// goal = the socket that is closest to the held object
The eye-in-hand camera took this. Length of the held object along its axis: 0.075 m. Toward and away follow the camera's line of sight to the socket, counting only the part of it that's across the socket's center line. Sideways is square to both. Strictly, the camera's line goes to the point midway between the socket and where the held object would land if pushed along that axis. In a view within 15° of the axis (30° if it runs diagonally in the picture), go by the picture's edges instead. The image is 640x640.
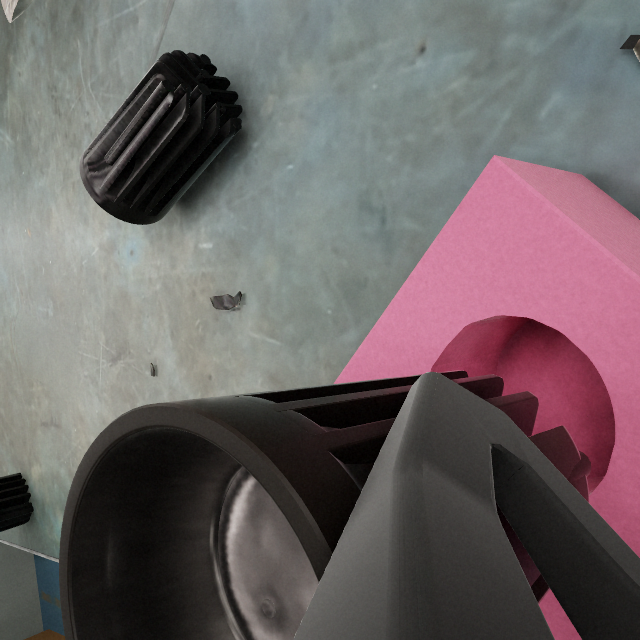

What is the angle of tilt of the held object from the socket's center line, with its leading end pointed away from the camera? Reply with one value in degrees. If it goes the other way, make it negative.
7
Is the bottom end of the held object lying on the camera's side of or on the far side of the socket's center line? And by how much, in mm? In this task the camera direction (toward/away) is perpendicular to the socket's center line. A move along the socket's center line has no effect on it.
camera's side, 0.9 mm
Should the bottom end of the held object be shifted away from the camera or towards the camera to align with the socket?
away
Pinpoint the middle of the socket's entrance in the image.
[509, 415]
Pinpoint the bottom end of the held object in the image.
[479, 477]
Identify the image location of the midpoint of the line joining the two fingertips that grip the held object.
[364, 503]
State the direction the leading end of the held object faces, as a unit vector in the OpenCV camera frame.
[0.63, -0.02, 0.78]
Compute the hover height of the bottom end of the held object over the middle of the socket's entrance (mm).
22.5 mm
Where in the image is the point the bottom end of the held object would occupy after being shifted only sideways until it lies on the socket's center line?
[455, 436]
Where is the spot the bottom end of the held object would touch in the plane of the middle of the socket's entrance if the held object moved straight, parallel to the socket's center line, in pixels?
[531, 451]
